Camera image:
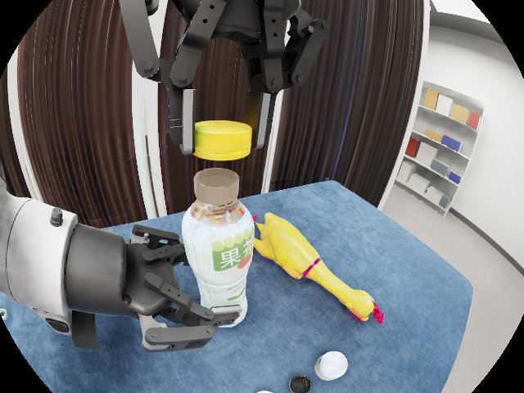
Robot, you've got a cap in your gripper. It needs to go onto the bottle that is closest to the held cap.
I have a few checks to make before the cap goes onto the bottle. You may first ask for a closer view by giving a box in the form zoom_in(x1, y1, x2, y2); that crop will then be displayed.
zoom_in(160, 120, 270, 230)
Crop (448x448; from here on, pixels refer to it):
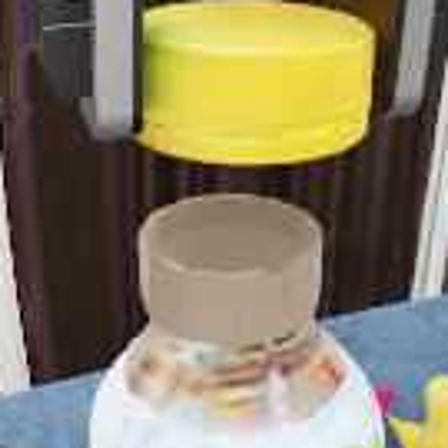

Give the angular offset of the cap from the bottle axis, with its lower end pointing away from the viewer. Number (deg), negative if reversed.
0

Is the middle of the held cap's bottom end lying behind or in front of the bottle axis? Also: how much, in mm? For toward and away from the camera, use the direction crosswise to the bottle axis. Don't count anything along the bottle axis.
in front, 6 mm
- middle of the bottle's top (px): (231, 231)
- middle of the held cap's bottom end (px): (246, 121)
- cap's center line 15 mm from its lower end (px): (250, 31)
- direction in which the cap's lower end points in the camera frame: [-0.11, 0.85, 0.51]
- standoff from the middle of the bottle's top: 23 mm
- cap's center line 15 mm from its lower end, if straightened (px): (250, 31)
